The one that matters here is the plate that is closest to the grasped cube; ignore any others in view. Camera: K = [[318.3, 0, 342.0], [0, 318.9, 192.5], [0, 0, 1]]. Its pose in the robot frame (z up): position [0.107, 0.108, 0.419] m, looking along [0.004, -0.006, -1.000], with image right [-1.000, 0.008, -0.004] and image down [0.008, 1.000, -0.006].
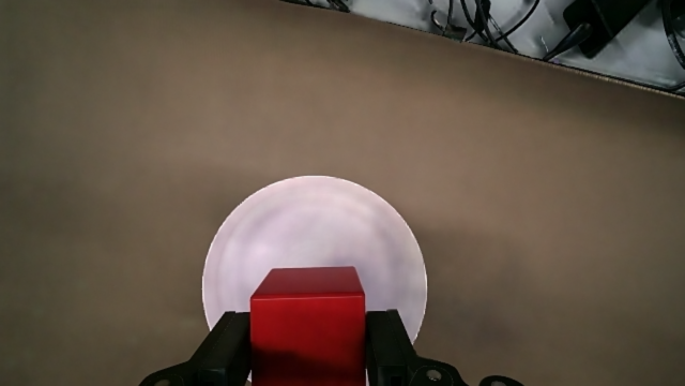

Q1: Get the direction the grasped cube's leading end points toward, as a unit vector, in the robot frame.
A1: [0.05, -0.01, -1.00]
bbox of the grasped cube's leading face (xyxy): [270, 265, 356, 354]
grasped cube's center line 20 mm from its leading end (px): (312, 324)
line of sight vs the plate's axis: 17°
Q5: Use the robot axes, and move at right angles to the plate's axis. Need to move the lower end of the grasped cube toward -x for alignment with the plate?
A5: no
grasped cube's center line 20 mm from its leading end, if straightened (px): (310, 323)
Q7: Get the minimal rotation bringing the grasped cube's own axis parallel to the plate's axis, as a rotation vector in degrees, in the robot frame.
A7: [0, 3, 0]
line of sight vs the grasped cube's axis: 20°
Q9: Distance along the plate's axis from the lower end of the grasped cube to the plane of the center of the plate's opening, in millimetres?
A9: Hard to tell from this far: probably 65 to 93 mm. A closer look would help.
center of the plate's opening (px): (313, 287)
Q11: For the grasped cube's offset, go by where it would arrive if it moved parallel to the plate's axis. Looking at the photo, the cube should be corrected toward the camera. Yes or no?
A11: No
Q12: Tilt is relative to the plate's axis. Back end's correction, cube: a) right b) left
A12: b
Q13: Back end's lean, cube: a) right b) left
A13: a
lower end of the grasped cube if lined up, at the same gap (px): (301, 326)
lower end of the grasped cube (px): (313, 309)
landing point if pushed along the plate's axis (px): (322, 275)
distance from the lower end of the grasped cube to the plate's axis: 12 mm
